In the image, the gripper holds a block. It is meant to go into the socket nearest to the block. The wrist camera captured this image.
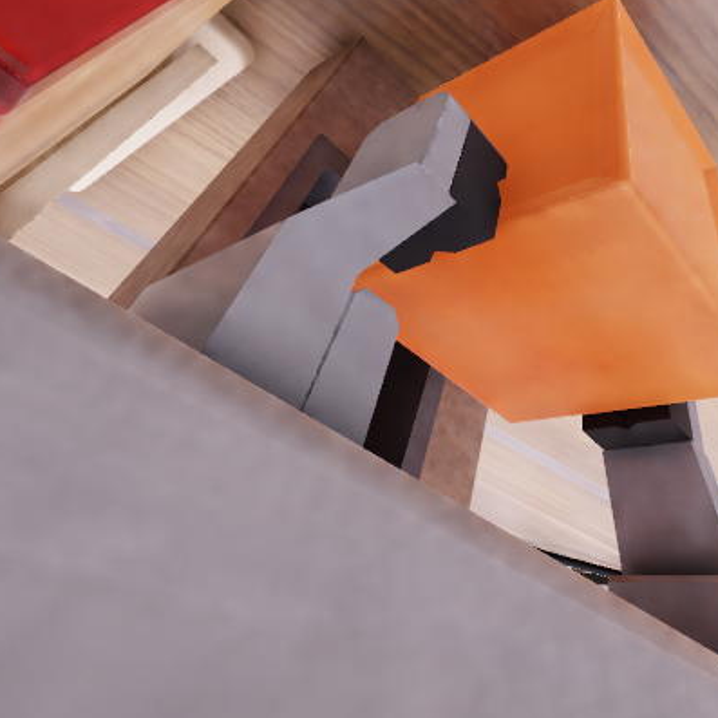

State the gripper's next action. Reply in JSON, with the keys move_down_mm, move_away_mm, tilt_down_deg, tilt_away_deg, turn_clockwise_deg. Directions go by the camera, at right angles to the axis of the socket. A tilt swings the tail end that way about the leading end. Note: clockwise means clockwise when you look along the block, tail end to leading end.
{"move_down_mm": 8.3, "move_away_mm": -5.1, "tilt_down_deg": 1, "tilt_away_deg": -1, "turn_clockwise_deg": 1}
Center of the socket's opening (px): (358, 315)
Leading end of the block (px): (459, 248)
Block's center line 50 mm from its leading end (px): (668, 177)
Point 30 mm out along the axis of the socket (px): (450, 291)
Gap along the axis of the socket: 0.0308 m
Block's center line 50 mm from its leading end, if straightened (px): (668, 183)
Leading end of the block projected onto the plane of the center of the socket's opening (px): (368, 276)
